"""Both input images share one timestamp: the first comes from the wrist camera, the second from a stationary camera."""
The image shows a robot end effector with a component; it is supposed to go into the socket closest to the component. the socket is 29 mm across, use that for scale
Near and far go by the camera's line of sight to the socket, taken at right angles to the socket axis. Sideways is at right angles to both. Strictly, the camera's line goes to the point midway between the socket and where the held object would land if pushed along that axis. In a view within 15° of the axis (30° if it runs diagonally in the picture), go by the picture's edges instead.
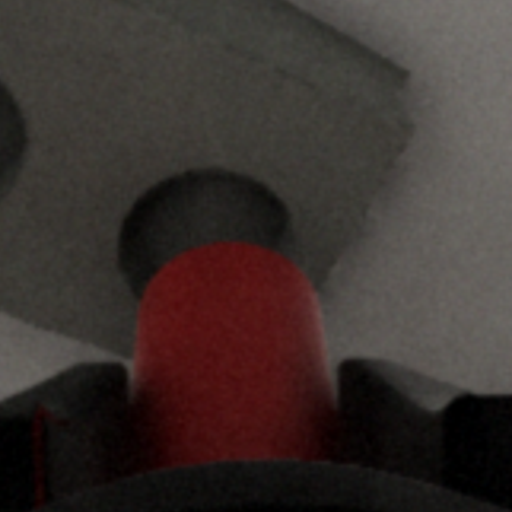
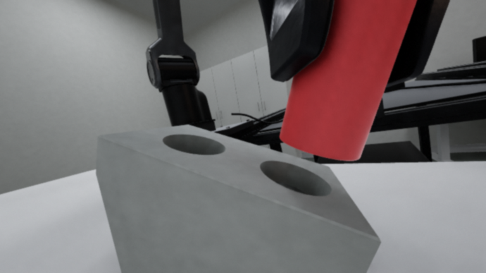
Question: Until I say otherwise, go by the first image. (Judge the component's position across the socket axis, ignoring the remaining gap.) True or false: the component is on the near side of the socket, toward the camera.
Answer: False
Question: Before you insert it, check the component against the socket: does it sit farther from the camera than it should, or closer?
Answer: Farther
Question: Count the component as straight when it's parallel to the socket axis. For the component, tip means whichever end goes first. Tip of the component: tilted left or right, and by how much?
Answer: Right by 4°
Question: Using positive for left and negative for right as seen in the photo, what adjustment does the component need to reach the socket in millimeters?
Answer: +1.9 mm
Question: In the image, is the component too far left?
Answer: No
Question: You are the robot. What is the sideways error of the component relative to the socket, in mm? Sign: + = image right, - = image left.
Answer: +1.9 mm
